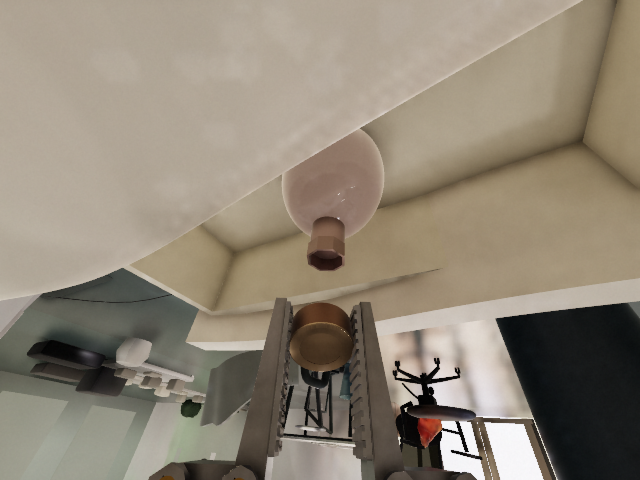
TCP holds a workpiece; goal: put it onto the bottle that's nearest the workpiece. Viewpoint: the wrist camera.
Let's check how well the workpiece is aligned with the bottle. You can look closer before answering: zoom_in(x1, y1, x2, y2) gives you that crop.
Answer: zoom_in(240, 230, 390, 380)
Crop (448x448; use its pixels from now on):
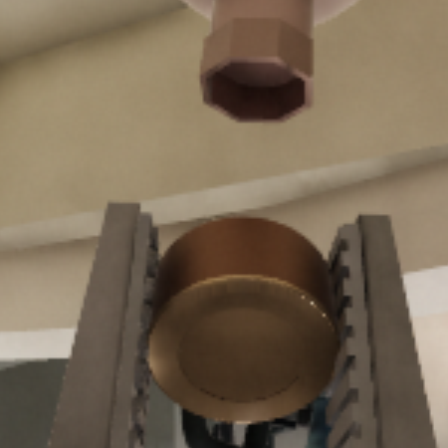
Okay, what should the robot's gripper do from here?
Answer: Tilt the workpiece's tail end 4° left and 26° farther from the camera, pivoting on its leading end. Then push it straight on.
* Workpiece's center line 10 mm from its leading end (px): (242, 332)
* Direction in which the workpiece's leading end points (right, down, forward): [0.00, -0.40, 0.92]
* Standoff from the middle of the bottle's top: 40 mm
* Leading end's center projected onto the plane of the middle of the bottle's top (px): (258, 90)
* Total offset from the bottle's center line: 1 mm
